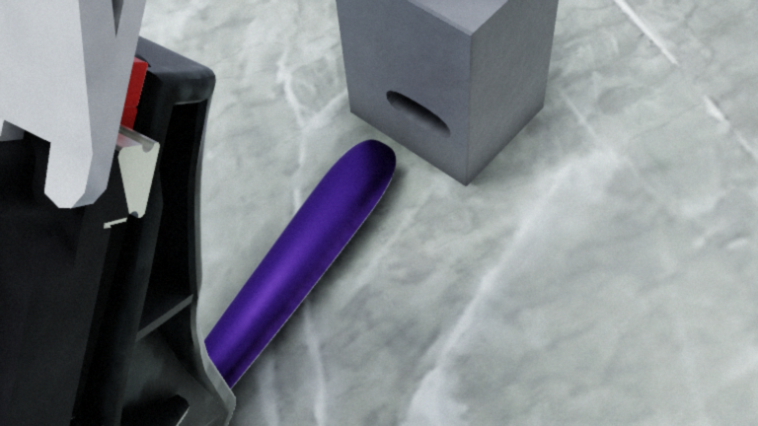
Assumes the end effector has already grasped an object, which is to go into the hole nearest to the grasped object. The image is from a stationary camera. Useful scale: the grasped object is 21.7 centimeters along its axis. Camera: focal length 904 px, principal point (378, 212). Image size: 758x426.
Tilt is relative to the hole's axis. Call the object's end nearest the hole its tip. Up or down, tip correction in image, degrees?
Down 8°
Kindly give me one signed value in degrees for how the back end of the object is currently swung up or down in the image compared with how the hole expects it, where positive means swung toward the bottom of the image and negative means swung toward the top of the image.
+8°
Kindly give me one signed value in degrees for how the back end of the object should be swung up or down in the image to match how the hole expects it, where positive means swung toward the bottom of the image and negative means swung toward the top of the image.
-8°
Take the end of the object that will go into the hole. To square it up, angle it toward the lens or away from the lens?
Toward the lens
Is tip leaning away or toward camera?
away
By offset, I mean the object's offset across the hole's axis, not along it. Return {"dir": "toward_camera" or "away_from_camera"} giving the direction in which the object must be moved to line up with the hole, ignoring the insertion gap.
{"dir": "toward_camera"}
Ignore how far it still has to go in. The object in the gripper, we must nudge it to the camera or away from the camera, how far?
To the camera, 13.7 mm.
